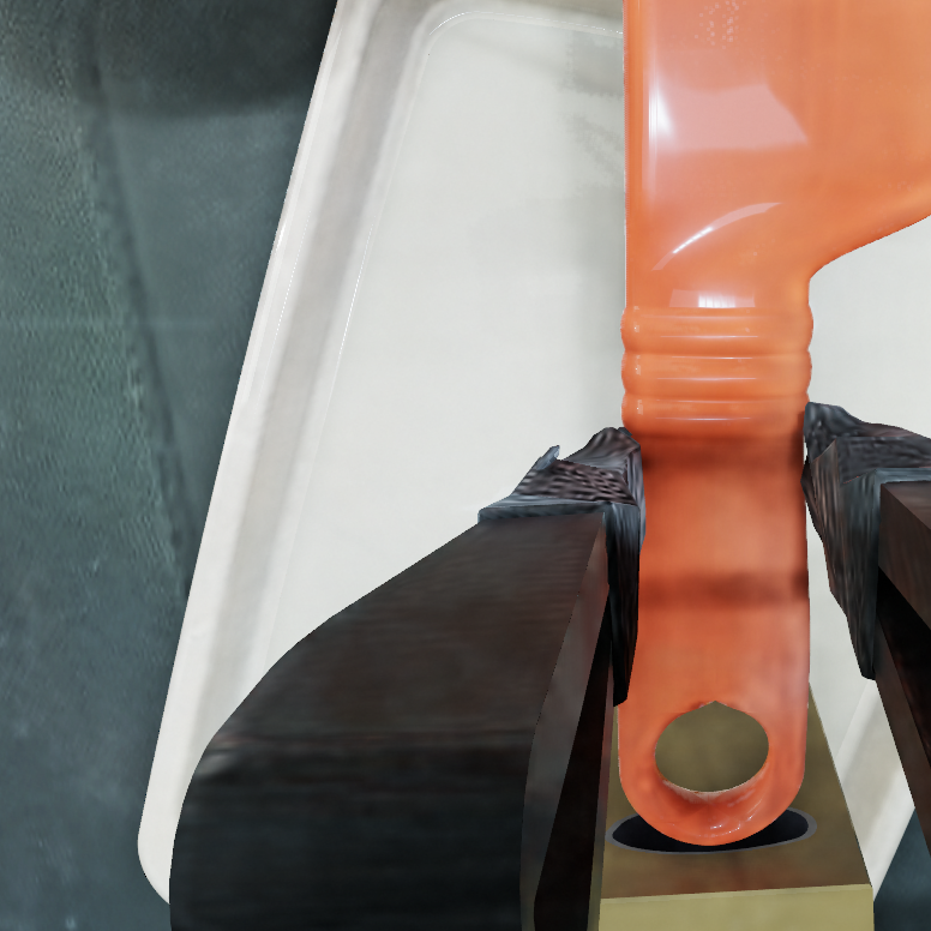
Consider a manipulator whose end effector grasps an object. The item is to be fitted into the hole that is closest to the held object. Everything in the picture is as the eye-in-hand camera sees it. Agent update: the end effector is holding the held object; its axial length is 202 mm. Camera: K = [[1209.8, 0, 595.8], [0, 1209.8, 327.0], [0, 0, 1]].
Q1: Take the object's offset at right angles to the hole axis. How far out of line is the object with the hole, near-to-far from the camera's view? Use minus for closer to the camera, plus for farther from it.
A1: -5.5 mm

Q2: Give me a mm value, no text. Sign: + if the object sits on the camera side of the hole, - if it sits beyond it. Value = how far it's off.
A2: 5.5

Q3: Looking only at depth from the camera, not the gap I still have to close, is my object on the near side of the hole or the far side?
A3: It's on the near side.

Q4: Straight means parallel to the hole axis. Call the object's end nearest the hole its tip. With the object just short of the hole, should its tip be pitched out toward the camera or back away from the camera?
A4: Out toward the camera

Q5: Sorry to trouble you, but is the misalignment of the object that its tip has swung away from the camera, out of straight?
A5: Yes

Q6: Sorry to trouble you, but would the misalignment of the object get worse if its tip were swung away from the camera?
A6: Yes

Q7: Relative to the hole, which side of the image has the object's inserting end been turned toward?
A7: Left

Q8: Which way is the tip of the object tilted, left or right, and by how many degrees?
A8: Left, 5 degrees
